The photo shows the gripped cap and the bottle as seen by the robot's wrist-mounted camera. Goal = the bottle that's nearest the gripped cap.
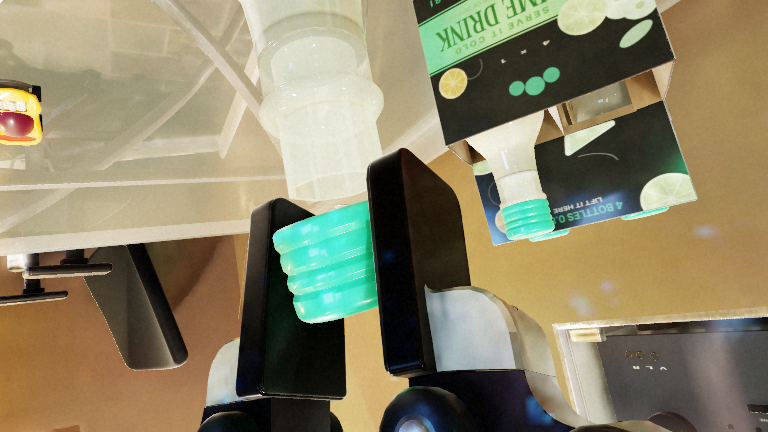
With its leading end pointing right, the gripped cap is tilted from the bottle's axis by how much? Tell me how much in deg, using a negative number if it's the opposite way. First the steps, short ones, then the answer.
Leading end at (337, 213)
10 mm back along its center line: (353, 263)
If it were straight, that would be at (346, 264)
The difference has a component of 6.9 px right
At about 5.33 px/mm, that's 6.9 / 5.33 = 1.3 mm
Its tail end leans asin(1.3 / 10) = 7° that way, so its leading end points left
=> -7

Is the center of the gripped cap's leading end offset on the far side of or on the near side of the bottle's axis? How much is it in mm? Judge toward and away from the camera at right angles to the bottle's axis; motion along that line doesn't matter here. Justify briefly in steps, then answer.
Leading end at (337, 213), bottle at (336, 186)
Gap along the axis ≈ 5.8 mm
Pushed straight on, it lands at (332, 184)
Its miss has a component of 3.1 px to the near side
Scale that way ≈ 1.38 px/mm
Offset = 3.1 / 1.38 = 2.2 mm
=> Near side, 2.2 mm

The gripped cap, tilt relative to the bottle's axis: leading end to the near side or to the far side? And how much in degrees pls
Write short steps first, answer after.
If it were straight, the gripped cap would be seen about 78° from end-on
It's seen about 87° from end-on
Its tail end leans 87 - 78 = 9° to the far side, so its leading end points to the near side
=> Near side, 9°

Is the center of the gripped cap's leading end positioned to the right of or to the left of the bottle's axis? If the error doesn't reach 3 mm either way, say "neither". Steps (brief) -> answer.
Leading end at (337, 213), bottle at (336, 186)
Gap along the axis ≈ 5.8 mm
Pushed straight on, it lands at (332, 184)
Its miss has a component of 4.2 px left
Scale that way ≈ 5.14 px/mm
Offset = 4.2 / 5.14 = 0.8 mm
=> neither

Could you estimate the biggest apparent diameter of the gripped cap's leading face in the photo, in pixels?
136 px

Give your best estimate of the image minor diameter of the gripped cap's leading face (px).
8 px

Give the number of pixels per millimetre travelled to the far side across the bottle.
1.3
